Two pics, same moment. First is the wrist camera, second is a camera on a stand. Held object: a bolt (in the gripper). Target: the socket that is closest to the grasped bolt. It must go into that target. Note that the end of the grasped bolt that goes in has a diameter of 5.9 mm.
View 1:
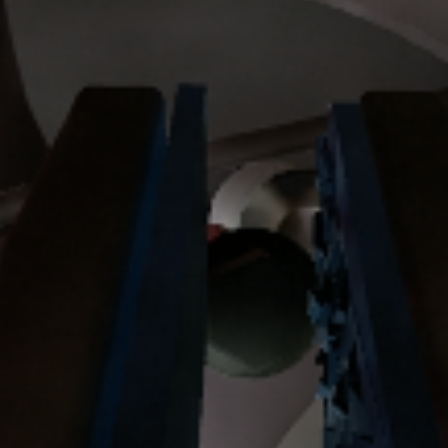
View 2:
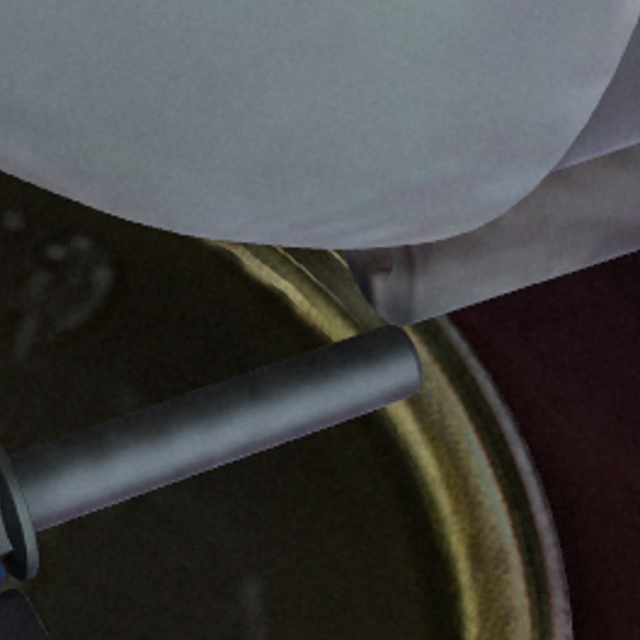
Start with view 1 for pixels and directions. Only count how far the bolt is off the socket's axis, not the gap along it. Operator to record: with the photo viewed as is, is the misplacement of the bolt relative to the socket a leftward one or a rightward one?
Leftward
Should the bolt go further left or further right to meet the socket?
right
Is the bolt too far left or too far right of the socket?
left
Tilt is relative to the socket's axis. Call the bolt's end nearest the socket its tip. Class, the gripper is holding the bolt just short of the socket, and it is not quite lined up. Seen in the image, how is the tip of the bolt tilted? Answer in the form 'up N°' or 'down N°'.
up 2°
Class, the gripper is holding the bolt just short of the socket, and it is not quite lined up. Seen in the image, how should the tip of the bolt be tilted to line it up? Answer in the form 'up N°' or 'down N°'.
down 2°
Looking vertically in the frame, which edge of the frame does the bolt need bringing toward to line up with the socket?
The top edge
